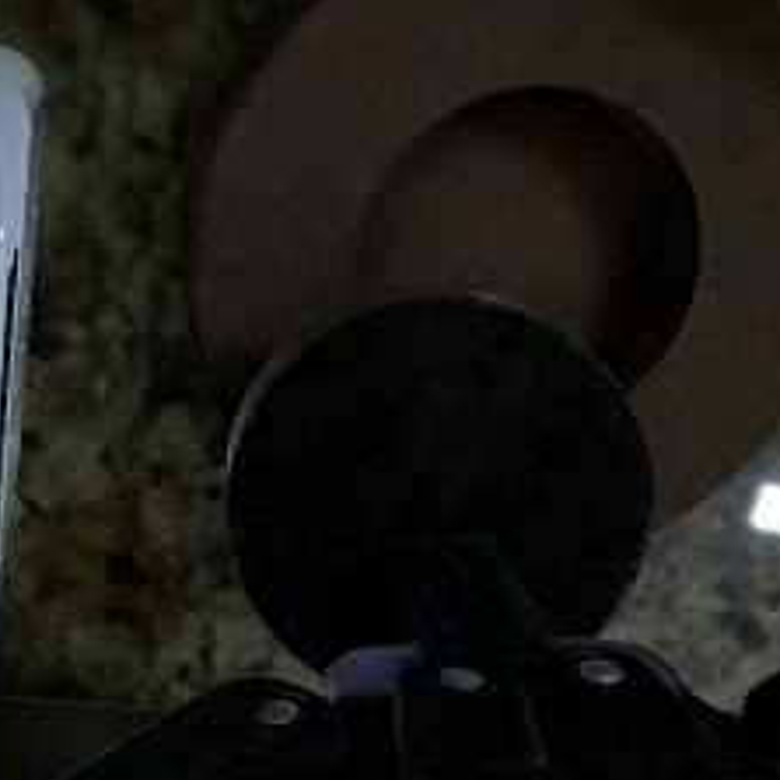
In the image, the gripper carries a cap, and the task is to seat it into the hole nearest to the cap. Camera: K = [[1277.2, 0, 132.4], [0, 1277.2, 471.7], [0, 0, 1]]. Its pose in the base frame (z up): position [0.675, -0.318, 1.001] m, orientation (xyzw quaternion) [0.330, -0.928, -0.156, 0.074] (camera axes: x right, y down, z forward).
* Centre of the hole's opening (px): (524, 270)
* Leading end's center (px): (415, 474)
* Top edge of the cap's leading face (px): (427, 283)
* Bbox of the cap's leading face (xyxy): [227, 284, 609, 651]
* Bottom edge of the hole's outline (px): (507, 439)
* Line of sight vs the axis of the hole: 22°
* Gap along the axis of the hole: 24.7 mm
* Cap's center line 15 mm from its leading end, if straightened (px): (442, 512)
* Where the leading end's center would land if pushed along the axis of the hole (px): (379, 423)

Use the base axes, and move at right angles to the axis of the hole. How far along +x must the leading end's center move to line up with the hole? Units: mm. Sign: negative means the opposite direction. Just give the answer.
-0.8

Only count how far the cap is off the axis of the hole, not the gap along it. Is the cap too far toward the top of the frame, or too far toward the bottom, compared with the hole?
Too far toward the bottom

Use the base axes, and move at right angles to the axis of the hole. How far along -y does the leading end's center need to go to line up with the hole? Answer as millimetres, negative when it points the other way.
33.0

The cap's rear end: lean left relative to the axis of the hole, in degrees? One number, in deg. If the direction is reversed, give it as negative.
6

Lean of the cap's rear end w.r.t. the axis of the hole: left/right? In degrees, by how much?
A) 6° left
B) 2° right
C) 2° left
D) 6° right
A

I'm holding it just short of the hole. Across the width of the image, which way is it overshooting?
To the left.

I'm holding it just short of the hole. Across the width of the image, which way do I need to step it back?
To the right.

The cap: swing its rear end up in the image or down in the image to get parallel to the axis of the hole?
Down

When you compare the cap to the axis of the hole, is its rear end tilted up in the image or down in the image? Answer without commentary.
Up

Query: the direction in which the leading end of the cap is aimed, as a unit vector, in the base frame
[-0.16, 0.02, -0.99]

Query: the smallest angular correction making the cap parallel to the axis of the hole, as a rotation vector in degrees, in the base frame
[-1, -9, 0]
